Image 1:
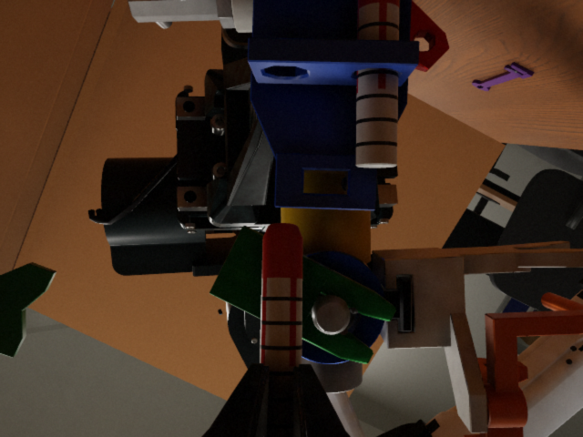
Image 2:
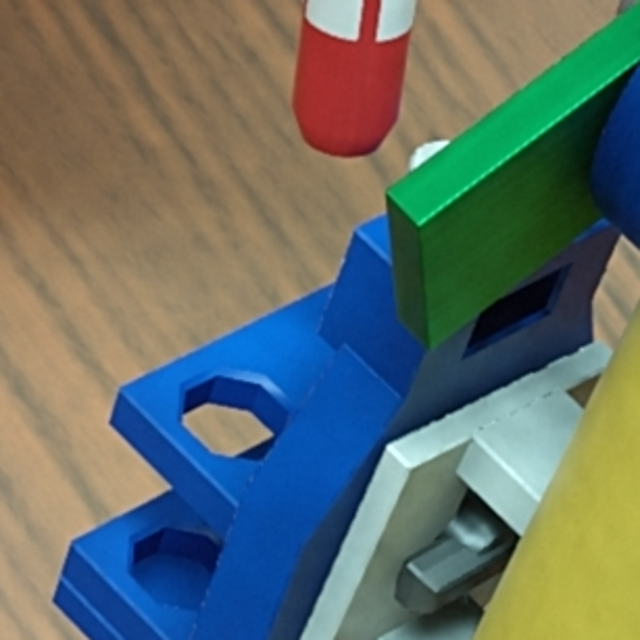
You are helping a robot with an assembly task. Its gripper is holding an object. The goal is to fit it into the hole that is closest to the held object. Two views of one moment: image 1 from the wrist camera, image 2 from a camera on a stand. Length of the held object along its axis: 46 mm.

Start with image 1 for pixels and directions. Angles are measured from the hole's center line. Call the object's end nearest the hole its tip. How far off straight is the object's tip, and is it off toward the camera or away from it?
13°, away from the camera
